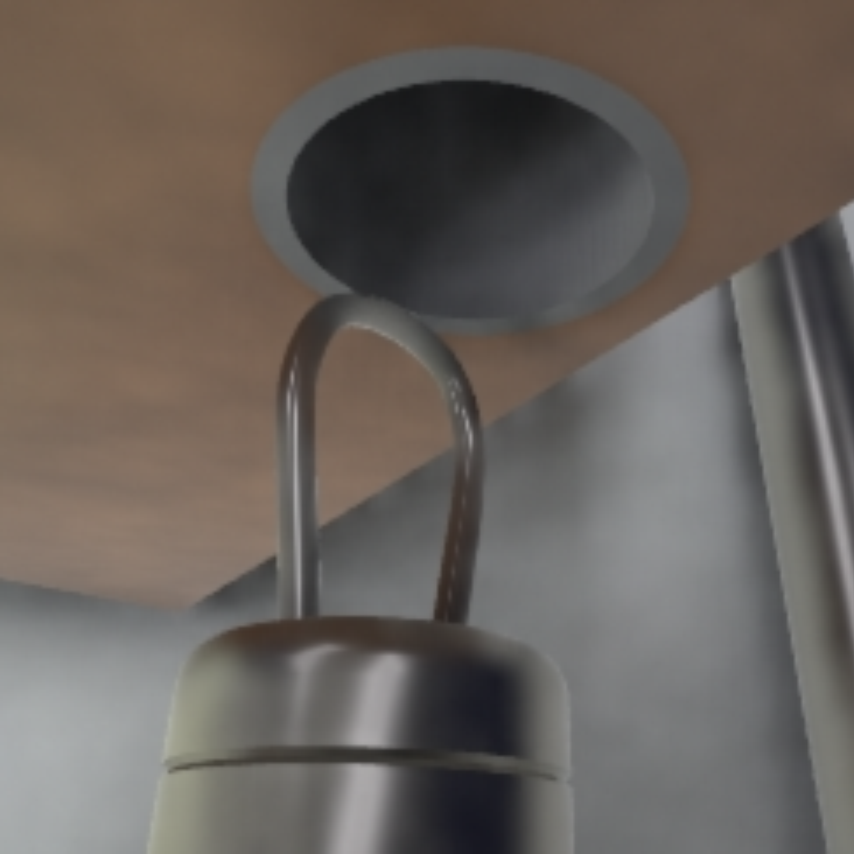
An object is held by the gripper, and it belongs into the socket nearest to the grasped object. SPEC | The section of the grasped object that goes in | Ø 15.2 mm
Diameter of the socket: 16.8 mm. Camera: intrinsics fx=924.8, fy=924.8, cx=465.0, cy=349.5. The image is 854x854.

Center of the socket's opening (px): (469, 219)
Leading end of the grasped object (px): (398, 310)
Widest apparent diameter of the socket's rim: 367 px
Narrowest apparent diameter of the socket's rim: 238 px
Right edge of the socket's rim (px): (648, 230)
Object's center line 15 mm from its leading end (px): (378, 618)
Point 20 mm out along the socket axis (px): (455, 665)
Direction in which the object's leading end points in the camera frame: [0.02, -0.86, 0.50]
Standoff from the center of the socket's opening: 2.1 mm
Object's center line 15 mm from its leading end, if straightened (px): (375, 615)
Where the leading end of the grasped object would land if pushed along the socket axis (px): (401, 275)
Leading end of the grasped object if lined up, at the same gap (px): (468, 256)
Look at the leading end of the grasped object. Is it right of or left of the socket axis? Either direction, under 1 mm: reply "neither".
Left
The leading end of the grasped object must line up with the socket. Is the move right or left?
Right
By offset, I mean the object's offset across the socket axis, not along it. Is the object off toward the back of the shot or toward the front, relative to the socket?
Toward the back
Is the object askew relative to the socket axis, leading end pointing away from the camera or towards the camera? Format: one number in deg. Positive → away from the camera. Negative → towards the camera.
-1
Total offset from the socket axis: 5.7 mm
